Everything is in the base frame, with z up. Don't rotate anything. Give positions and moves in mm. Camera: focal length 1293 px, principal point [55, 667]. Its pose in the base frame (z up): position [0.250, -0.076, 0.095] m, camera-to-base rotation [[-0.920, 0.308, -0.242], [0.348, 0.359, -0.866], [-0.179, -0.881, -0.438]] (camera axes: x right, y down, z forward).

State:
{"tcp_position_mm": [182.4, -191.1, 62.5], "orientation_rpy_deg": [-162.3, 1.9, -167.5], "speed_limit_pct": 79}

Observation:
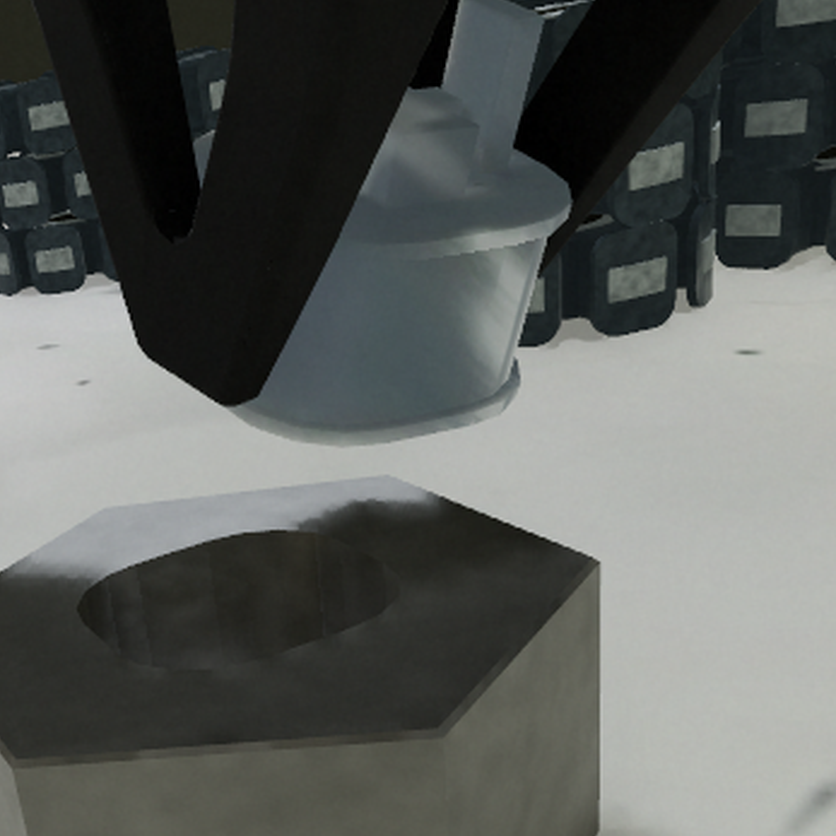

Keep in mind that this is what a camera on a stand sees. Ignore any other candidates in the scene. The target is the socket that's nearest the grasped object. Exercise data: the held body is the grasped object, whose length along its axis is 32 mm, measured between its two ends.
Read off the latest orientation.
[-162.3, 1.9, -167.5]
